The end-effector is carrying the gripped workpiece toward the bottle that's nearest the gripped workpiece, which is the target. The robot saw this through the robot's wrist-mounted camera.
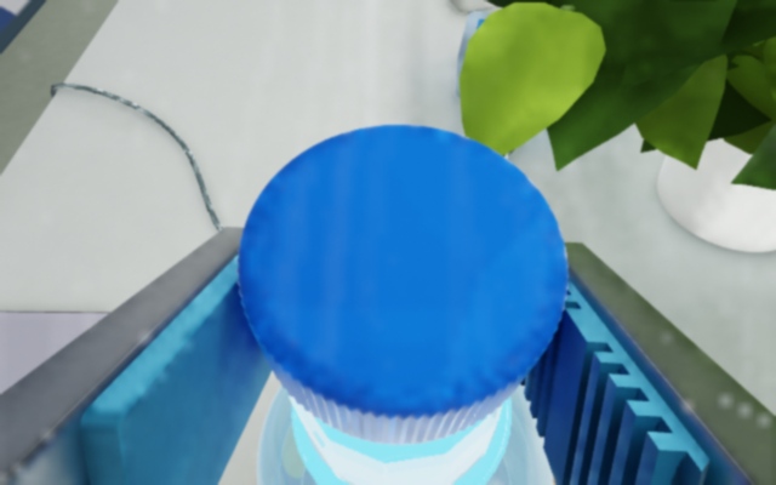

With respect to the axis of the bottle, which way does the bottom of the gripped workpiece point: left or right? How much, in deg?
left, 3.2 deg
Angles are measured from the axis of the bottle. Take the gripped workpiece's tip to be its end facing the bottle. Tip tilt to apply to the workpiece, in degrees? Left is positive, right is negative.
-3.2°
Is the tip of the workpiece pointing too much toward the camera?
No
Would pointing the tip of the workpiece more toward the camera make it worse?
No
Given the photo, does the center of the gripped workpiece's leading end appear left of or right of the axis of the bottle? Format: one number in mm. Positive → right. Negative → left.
0
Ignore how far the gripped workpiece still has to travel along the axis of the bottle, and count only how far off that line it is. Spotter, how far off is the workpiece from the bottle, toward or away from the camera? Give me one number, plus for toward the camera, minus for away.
-5 mm
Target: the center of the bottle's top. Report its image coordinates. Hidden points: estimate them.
(397, 353)
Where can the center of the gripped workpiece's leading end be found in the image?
(397, 308)
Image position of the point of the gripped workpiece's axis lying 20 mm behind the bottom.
(403, 242)
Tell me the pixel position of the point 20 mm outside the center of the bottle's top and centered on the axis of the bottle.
(393, 284)
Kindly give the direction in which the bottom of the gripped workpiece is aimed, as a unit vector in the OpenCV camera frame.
[-0.02, 0.51, 0.86]
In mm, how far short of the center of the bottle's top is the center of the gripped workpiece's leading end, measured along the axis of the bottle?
6 mm
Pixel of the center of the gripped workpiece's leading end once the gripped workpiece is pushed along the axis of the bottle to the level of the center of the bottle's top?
(398, 325)
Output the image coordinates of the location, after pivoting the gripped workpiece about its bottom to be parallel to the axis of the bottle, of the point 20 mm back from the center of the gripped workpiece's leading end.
(393, 226)
